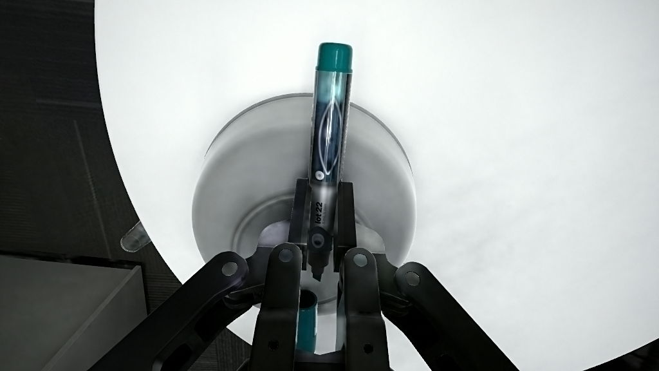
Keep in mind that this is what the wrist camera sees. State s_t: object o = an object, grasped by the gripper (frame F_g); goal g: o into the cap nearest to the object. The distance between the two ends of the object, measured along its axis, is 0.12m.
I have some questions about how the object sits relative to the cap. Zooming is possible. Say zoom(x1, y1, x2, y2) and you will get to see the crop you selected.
zoom(270, 220, 370, 320)
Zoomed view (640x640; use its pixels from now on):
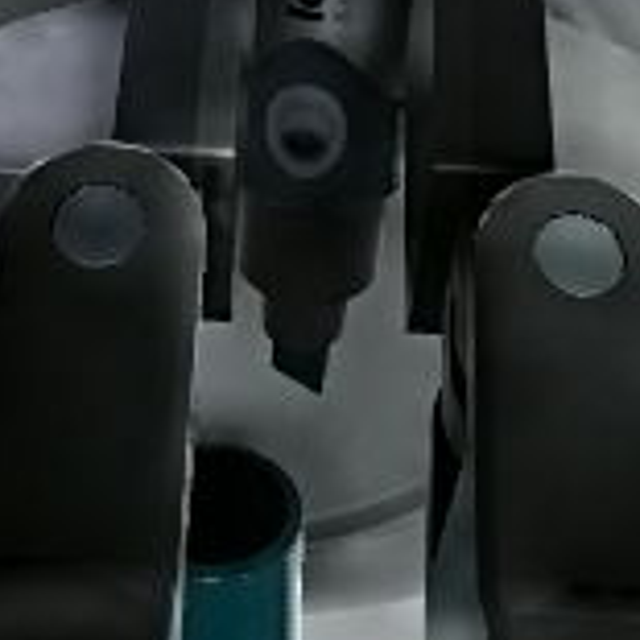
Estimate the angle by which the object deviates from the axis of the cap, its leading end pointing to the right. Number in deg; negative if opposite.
0
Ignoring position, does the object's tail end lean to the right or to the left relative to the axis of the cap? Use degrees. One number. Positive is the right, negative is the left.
0
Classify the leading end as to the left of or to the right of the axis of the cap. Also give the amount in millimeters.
right, 7.5 mm
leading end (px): (307, 378)
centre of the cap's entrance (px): (214, 506)
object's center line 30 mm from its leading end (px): (331, 94)
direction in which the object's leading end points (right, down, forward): [-0.08, 0.91, 0.41]
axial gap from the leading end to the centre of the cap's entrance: 15.7 mm
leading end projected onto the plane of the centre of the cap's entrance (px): (295, 513)
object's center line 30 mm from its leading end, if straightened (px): (332, 90)
